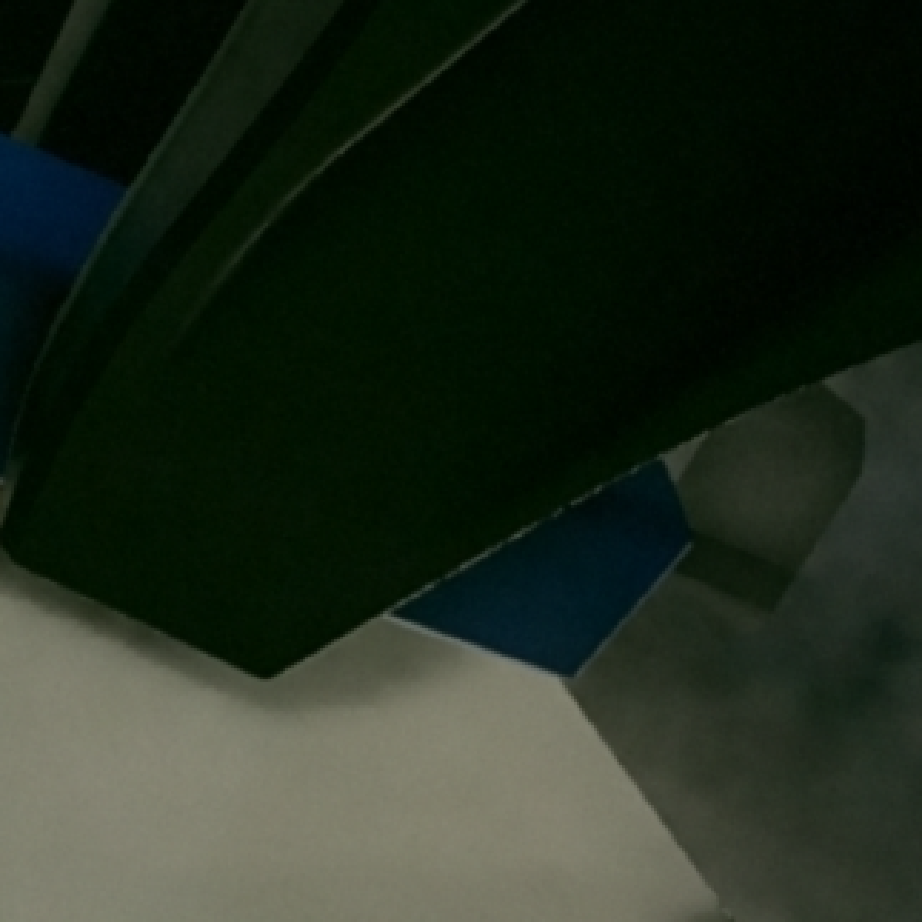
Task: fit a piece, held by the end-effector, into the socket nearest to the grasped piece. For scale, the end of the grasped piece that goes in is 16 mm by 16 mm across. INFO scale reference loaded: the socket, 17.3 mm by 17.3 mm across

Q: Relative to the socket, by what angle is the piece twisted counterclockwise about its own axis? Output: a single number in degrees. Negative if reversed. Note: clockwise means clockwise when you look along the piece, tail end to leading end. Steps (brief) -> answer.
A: Across its leading end, its midline runs from (563, 620) to (682, 477)
Matched to the socket, that would run from (571, 636) to (673, 462)
So it's rolled about 16° clockwise
So: -16
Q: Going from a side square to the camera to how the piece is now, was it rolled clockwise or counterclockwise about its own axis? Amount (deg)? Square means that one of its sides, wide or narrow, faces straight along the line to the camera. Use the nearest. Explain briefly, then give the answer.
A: Across its leading end, its midline runs from (563, 620) to (682, 477)
Square to the camera, that would run from (583, 646) to (659, 454)
So it's rolled about 32° clockwise
So: 32° clockwise
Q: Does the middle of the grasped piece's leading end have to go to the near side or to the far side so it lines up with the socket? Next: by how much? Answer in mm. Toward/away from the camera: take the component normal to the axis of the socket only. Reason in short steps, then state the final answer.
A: Leading end at (621, 550), socket at (753, 494)
Gap along the axis ≈ 5.1 mm
Pushed straight in, it lands at (679, 574)
Its miss has a component of 34.3 px to the far side
Scale that way ≈ 8.42 px/mm
Offset = 34.3 / 8.42 = 4.1 mm
So: 4.1 mm to the near side
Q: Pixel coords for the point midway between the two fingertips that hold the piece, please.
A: (105, 454)
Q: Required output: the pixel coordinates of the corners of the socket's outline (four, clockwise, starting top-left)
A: (766, 335), (886, 435), (739, 662), (637, 545)
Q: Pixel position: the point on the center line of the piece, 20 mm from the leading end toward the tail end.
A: (374, 455)
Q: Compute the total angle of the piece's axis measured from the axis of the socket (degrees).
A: 1
